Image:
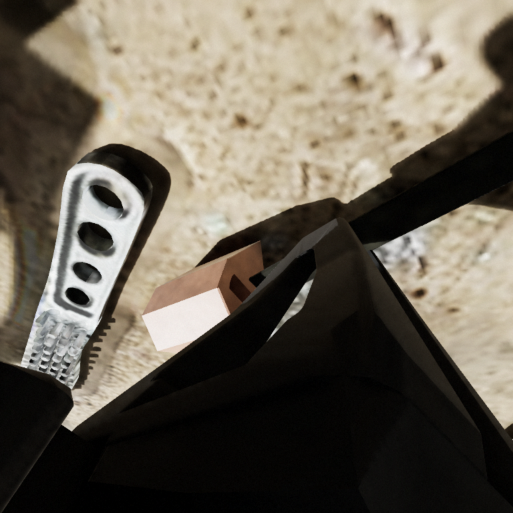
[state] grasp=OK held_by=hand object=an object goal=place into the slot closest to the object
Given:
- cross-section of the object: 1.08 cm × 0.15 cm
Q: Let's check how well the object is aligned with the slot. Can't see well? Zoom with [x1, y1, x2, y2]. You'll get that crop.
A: [200, 240, 300, 340]
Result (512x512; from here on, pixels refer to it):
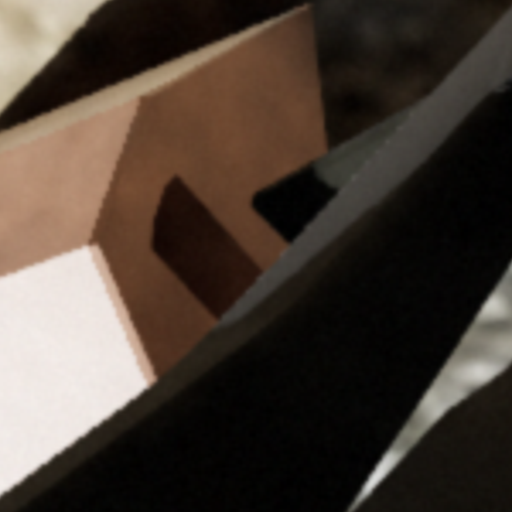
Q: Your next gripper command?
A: Tilt the object's tail end 7° toward the bottom of the picture and 7° to the far side, pivoting on its leading end. Twist it 6° counterclockwise, as seen from its tail end. Move the object 2.0 mm to the near side. Then slide it straight in.
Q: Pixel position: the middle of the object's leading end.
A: (303, 254)
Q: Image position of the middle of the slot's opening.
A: (231, 284)
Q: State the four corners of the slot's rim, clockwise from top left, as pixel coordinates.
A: (170, 167), (309, 323), (290, 399), (145, 242)
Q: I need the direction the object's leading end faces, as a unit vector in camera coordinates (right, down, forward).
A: [-0.70, 0.42, 0.58]
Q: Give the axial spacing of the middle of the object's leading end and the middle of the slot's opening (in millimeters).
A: 4.8 mm
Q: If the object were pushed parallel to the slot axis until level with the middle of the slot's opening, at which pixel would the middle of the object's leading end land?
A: (245, 274)
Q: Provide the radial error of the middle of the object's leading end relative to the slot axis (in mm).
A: 2.1 mm
